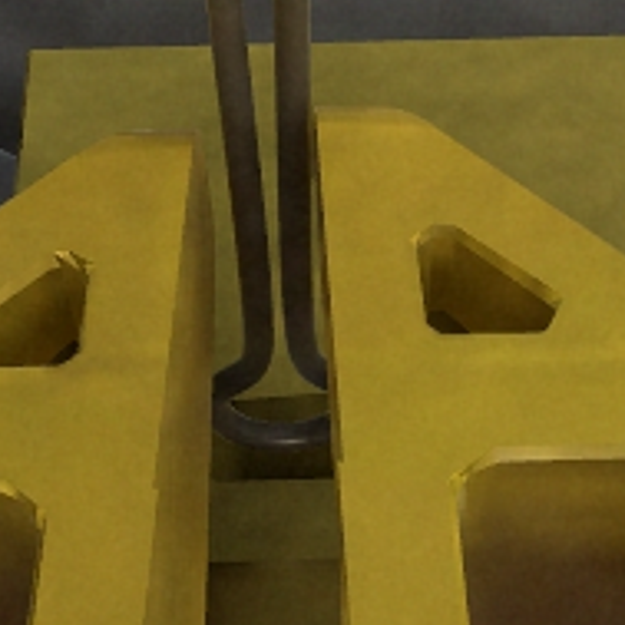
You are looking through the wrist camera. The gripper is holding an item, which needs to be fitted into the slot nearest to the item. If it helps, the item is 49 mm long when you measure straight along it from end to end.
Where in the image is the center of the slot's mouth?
(316,435)
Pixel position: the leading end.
(286,444)
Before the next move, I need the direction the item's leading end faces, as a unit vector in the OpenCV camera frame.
[-0.02, 0.60, 0.80]
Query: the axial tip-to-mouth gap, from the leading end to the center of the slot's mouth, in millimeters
3
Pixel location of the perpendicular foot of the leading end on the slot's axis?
(314,400)
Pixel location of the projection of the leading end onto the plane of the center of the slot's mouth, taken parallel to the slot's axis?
(288,479)
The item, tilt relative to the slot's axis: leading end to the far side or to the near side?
Far side
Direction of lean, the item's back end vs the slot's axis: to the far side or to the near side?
Near side
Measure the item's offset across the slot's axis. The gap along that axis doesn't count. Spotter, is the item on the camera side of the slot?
Yes
